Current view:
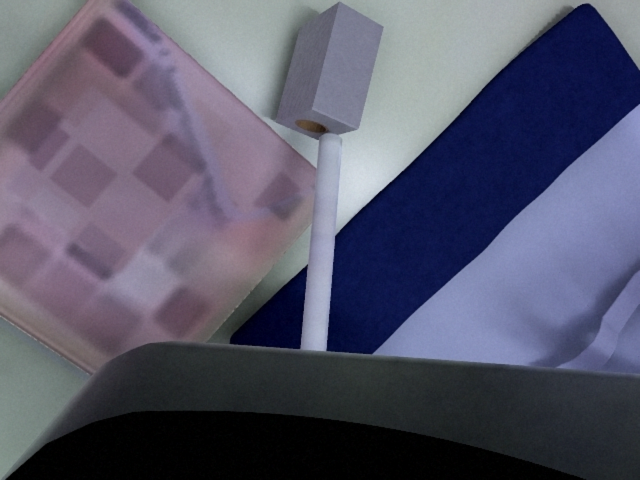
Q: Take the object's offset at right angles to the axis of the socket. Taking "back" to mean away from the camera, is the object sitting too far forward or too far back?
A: too far forward
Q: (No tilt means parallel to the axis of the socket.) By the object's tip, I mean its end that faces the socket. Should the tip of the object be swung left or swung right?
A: It should be swung right.
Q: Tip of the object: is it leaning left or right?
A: Left.
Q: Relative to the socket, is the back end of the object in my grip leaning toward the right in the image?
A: Yes
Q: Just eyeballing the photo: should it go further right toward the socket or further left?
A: It should go further left.
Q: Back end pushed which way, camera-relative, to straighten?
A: Away from the camera.
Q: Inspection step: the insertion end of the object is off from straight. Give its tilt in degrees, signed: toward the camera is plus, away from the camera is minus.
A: -8.7°
